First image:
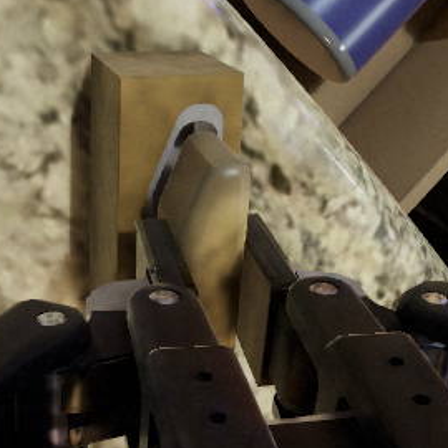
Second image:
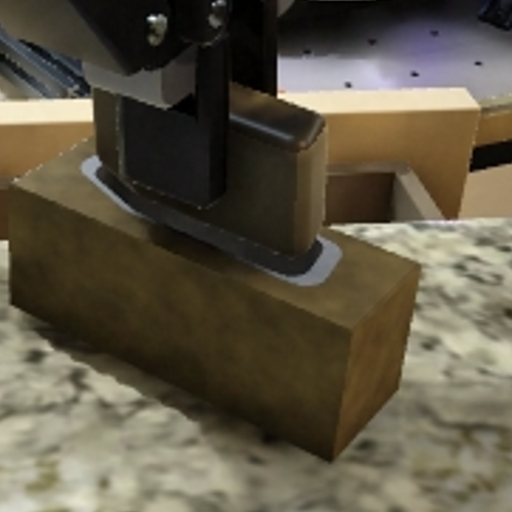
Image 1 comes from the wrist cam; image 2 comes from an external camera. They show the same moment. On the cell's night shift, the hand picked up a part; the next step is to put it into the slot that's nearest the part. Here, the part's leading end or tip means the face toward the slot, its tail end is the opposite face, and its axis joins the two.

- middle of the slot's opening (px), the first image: x=180, y=237
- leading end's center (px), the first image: x=183, y=243
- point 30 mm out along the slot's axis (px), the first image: x=223, y=294
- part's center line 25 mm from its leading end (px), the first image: x=204, y=291
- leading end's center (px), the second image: x=200, y=203
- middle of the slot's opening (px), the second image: x=198, y=215
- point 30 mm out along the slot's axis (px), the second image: x=208, y=83
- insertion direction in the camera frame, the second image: [-0.05, 0.84, 0.53]
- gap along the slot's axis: 3.0 mm
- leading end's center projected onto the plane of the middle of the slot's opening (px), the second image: x=199, y=216
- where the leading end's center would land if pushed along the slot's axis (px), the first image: x=179, y=238
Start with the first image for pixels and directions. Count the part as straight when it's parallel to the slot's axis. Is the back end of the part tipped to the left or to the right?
left
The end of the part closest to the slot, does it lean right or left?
It leans right.
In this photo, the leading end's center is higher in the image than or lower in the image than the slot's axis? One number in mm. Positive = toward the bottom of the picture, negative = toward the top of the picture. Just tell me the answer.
0.3
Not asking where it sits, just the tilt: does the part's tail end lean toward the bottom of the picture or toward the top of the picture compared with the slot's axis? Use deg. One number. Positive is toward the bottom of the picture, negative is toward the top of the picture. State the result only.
-1
